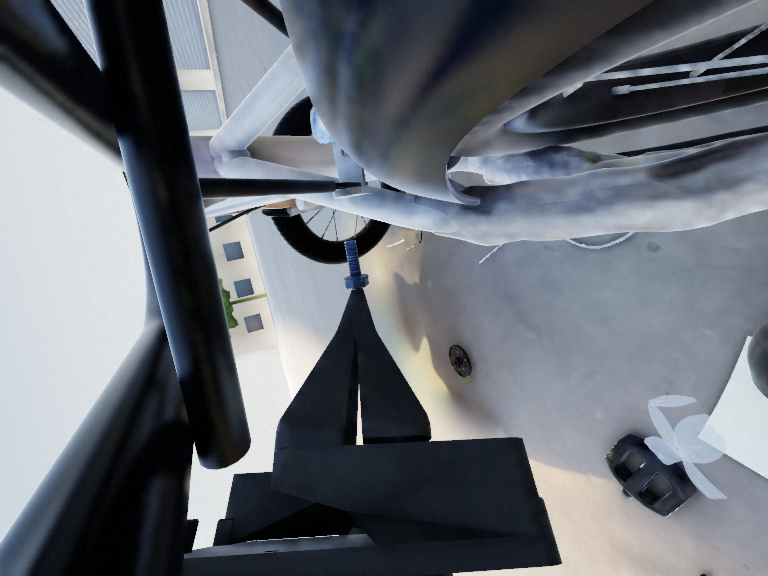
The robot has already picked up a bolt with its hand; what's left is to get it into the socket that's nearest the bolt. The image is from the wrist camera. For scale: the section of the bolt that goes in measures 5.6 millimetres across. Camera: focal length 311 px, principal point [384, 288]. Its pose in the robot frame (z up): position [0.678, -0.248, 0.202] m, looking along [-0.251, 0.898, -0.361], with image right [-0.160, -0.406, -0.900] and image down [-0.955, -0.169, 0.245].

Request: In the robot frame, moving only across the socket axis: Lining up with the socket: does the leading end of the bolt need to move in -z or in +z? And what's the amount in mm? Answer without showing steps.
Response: -z, 2.7 mm

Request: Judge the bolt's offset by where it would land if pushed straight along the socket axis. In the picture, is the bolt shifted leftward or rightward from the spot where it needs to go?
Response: It's shifted leftward.

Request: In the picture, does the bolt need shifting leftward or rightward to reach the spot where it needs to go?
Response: It needs shifting rightward.

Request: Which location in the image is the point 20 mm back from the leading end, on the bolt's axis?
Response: [357, 282]

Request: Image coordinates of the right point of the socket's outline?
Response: [355, 194]

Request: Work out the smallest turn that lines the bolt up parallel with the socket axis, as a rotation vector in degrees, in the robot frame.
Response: [0, 0, 0]

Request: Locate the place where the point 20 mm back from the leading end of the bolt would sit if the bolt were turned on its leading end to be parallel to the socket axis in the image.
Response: [357, 282]

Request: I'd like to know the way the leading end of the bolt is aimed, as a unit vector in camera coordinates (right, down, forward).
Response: [-0.15, -0.96, -0.24]

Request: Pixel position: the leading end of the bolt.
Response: [349, 241]

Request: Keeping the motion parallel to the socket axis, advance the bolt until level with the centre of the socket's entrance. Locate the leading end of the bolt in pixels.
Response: [342, 196]

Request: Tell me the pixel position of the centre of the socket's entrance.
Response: [347, 195]

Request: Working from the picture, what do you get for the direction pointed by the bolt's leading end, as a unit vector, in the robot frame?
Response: [1.00, 0.01, -0.02]

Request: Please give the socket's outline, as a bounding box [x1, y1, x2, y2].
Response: [339, 194, 355, 197]

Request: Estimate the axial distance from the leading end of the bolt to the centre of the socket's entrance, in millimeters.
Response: 20.3 mm
